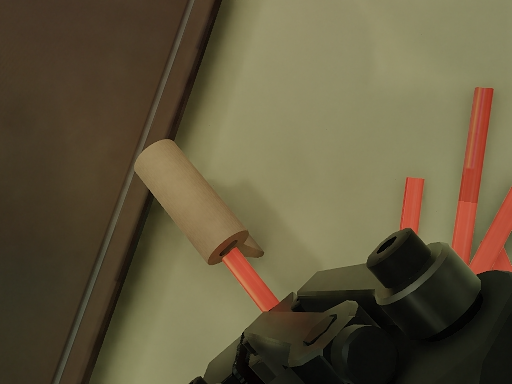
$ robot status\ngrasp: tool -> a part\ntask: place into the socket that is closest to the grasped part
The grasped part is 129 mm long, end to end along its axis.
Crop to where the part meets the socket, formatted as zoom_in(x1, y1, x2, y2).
zoom_in(190, 230, 290, 330)
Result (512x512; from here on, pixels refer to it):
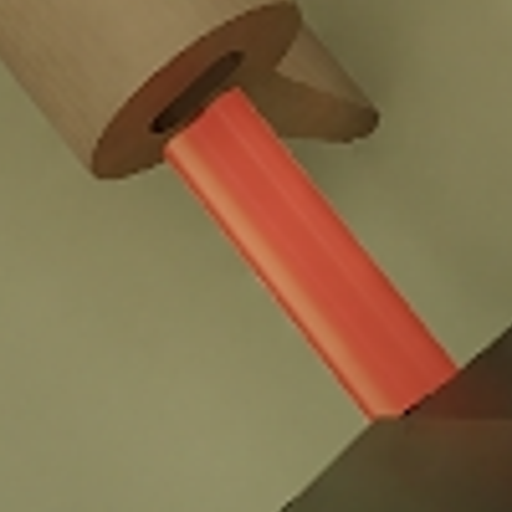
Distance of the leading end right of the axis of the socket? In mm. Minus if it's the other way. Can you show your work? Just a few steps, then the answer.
Leading end at (201, 122), socket at (197, 92)
Gap along the axis ≈ 1.9 mm
Pushed straight in, it lands at (183, 99)
Its miss has a component of 15.2 px left
Scale that way ≈ 15.47 px/mm
Offset = 15.2 / 15.47 = 1.0 mm
So: -1.0
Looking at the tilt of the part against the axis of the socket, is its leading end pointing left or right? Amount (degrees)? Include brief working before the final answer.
Leading end at (201, 122)
20 mm back along its center line: (390, 364)
If it were straight, that would be at (394, 361)
The difference has a component of 4.8 px left
At about 16.16 px/mm, that's 4.8 / 16.16 = 0.3 mm
Its rear end leans asin(0.3 / 20) = 1° that way, so its leading end points right
So: Right, 1 deg
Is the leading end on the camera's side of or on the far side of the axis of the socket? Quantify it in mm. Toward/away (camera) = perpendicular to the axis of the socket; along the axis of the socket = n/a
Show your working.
Leading end at (201, 122), socket at (197, 92)
Gap along the axis ≈ 1.9 mm
Pushed straight in, it lands at (183, 99)
Its miss has a component of 2.5 px towards the camera
Scale that way ≈ 4.72 px/mm
Offset = 2.5 / 4.72 = 0.5 mm
So: Camera's side, 0.5 mm
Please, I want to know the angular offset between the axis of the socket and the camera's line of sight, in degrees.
72 deg
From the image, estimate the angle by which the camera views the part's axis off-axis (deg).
73 deg
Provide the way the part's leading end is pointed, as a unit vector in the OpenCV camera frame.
[-0.60, -0.71, 0.35]
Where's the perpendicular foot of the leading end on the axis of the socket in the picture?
(214, 114)
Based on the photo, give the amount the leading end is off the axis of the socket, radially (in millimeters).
1.1 mm
